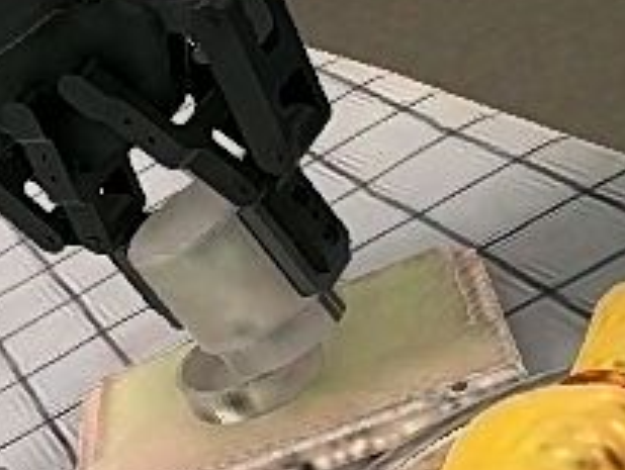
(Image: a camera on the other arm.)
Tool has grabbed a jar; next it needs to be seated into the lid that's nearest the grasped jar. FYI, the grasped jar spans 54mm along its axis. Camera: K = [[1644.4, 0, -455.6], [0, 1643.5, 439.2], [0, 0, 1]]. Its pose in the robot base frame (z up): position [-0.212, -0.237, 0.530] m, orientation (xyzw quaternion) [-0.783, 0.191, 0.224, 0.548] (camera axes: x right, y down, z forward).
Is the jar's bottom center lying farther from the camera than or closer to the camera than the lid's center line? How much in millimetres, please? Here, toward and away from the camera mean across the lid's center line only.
Hard to tell from this view: probably between 16.0 mm closer and 6.0 mm closer. I'd look again from closer, or from another side.

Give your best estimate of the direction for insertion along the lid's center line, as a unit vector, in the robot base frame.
[0.00, 0.00, -1.00]

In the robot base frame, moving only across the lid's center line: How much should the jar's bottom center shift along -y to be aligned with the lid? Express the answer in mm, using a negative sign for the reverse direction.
-14.5

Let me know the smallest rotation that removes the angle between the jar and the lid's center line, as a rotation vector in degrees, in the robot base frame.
[5, 8, 0]

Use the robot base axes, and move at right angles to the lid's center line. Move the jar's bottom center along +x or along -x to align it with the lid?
-x

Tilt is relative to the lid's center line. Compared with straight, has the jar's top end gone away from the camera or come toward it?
Away

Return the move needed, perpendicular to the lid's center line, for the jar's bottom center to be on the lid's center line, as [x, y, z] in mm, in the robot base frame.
[-12.0, 14.5, 0.0]

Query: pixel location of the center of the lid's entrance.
(241, 352)

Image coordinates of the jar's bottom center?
(287, 332)

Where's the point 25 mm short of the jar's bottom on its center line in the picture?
(241, 276)

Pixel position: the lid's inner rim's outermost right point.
(303, 323)

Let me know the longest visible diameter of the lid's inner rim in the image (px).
133

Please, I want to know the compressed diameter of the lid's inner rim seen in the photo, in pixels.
57

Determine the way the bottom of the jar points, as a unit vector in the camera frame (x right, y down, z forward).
[0.68, 0.71, 0.19]

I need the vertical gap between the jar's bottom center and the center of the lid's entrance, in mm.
5.2

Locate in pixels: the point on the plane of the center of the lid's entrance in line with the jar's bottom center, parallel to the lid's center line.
(293, 344)
